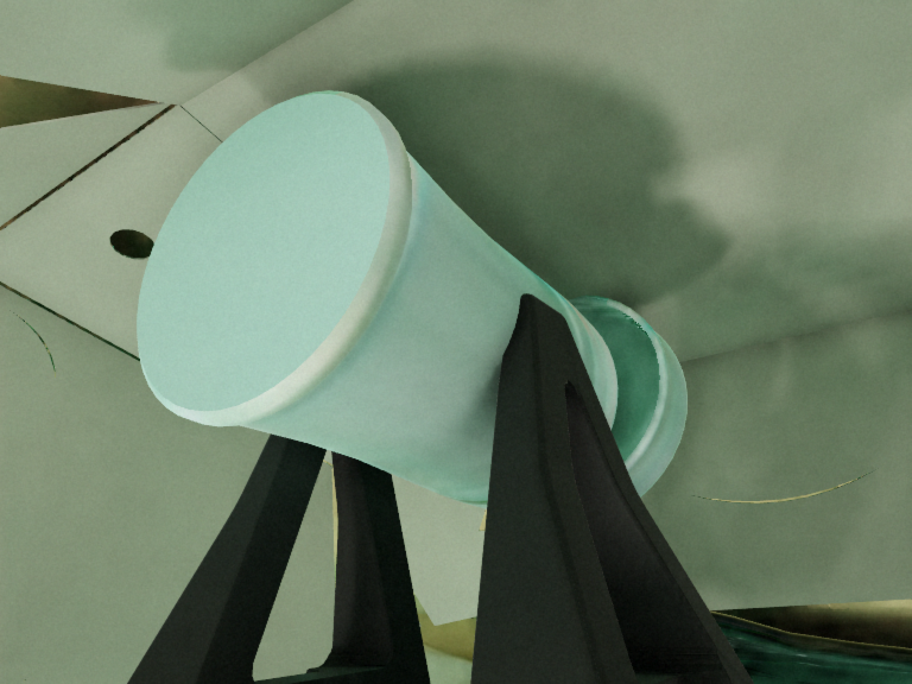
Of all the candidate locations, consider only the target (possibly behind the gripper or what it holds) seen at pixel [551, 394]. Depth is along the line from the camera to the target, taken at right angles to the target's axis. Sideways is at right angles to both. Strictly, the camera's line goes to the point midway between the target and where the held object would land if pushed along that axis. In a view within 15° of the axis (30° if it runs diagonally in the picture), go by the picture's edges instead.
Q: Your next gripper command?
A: Tilt the held object's tail end 5.3° toward the top of the picture and 6.6° further from the camera, pivoting on its leading end. Move the held object 7 mm toward the top of the picture and 3 mm nearer to the camera. Then slide it straight in.

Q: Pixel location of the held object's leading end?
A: (515, 402)

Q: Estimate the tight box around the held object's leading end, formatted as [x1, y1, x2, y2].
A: [426, 303, 618, 512]

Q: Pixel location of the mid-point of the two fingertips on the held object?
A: (431, 330)

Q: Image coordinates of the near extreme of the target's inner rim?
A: (626, 460)

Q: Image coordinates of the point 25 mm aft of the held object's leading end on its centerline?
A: (452, 364)

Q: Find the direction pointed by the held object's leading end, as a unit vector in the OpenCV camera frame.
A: [0.54, 0.35, 0.77]

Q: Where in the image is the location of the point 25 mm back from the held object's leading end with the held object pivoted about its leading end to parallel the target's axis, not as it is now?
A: (452, 348)

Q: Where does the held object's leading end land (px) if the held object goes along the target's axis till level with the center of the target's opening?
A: (522, 409)

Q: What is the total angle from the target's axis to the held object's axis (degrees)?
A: 8.4
